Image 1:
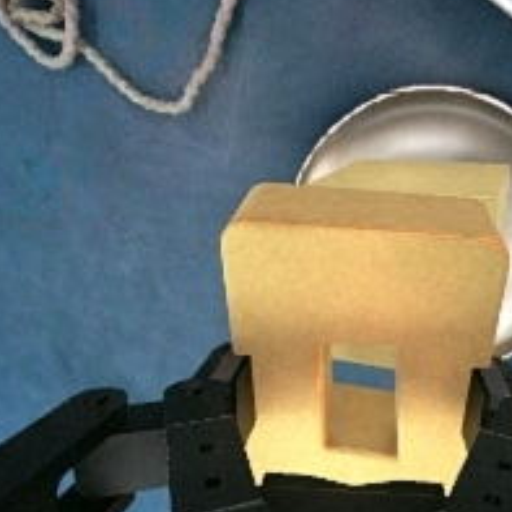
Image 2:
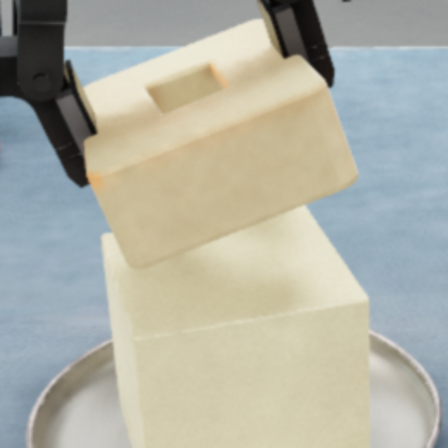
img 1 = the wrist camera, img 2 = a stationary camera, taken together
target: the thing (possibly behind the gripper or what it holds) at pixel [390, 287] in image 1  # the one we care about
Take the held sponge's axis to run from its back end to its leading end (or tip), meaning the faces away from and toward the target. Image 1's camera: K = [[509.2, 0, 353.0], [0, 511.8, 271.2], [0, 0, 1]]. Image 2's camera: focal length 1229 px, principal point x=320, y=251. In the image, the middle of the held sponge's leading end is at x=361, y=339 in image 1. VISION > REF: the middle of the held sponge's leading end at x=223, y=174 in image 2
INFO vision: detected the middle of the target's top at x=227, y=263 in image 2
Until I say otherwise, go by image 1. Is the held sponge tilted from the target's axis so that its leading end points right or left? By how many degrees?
17° left

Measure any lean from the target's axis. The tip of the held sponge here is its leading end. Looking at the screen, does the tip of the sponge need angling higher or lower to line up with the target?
Lower

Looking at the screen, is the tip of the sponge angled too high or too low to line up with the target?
Too high

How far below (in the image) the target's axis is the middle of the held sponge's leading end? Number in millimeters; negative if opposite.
8

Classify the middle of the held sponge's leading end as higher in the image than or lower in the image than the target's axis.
Lower

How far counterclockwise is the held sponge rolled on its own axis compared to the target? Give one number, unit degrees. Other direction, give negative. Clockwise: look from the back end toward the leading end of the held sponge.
-4

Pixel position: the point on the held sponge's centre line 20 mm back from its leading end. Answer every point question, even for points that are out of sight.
x=359, y=380

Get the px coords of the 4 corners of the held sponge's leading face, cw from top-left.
x=247, y=180, x=491, y=191, x=447, y=457, x=267, y=447

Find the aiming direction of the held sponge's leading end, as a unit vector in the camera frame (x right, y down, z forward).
[0.05, -0.48, 0.88]

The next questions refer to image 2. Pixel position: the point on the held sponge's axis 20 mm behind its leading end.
x=200, y=115

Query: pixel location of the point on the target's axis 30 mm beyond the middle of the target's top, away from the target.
x=222, y=175

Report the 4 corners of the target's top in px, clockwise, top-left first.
x=99, y=232, x=305, y=203, x=371, y=298, x=132, y=337

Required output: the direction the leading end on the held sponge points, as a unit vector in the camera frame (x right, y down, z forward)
[0.33, 0.86, 0.40]

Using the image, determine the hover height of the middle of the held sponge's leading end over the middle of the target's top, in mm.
27

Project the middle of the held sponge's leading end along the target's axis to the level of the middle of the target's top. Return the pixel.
x=228, y=252

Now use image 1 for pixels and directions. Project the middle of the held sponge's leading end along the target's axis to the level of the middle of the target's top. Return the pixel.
x=384, y=305
